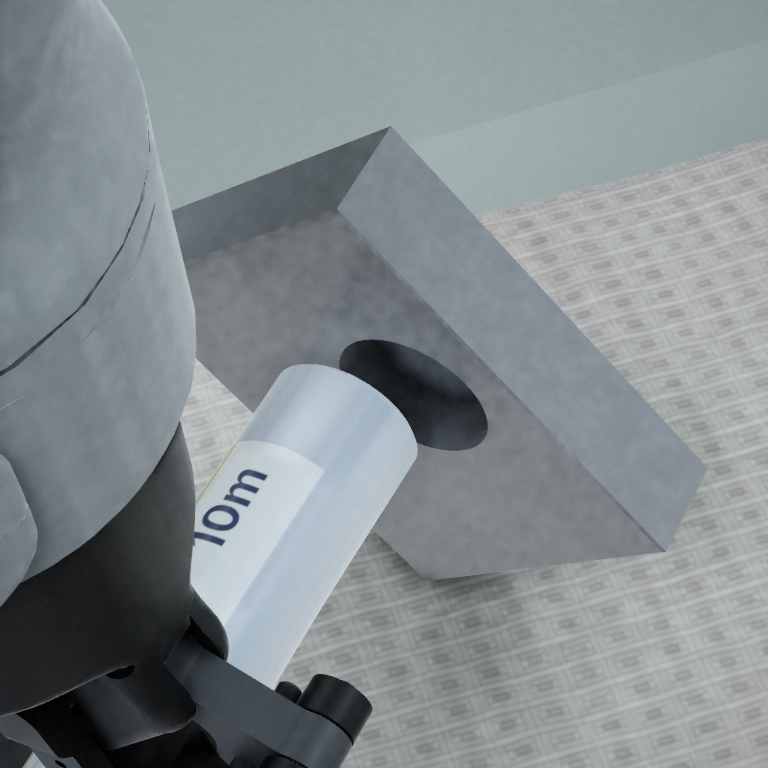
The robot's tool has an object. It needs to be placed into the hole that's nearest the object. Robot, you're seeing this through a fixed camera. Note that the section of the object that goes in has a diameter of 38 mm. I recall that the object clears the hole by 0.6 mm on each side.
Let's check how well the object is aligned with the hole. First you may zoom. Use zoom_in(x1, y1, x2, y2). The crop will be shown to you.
zoom_in(140, 260, 520, 640)
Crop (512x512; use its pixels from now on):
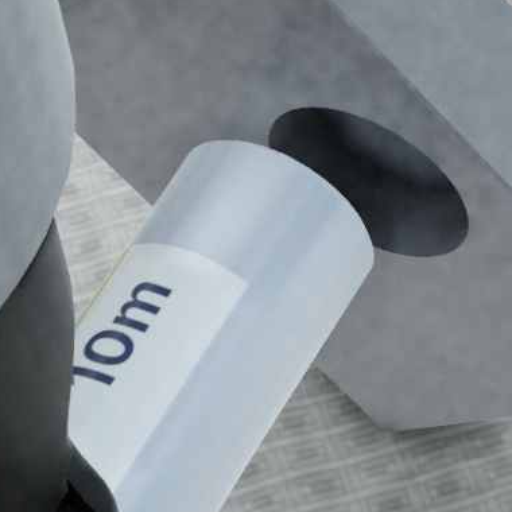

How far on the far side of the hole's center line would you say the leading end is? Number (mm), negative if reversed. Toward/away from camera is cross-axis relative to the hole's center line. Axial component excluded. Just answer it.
9.0

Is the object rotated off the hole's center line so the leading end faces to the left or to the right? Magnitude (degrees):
right, 1°

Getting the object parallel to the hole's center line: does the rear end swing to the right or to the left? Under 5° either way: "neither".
neither
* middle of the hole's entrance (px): [367, 183]
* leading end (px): [282, 207]
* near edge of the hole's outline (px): [398, 134]
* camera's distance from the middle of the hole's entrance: 51.5 cm
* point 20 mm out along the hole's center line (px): [315, 270]

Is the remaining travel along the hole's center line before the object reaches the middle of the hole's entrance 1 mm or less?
no
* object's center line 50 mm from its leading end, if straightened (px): [145, 431]
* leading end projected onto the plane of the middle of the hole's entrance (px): [302, 173]
